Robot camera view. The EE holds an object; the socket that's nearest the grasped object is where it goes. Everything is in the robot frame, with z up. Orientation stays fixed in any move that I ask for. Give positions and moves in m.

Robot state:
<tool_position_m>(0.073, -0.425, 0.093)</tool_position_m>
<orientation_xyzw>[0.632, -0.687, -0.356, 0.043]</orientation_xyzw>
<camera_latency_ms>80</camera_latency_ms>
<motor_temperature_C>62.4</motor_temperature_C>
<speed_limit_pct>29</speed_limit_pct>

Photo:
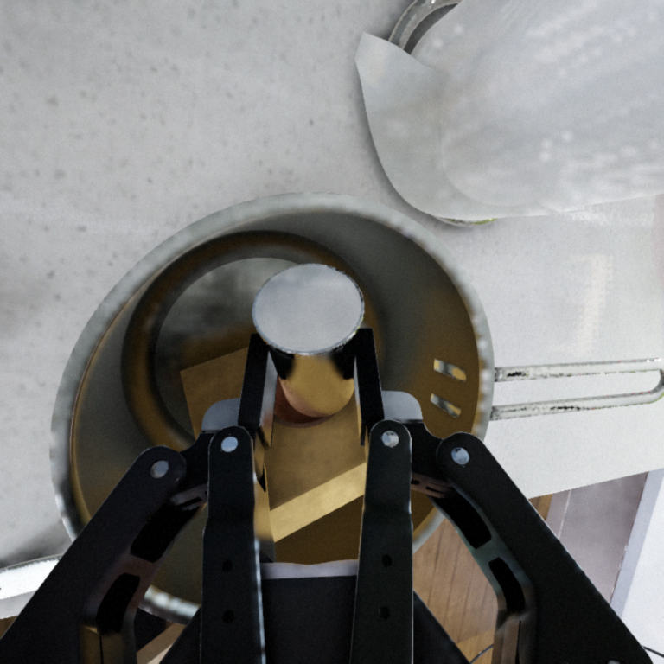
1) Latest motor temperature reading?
62.4 C
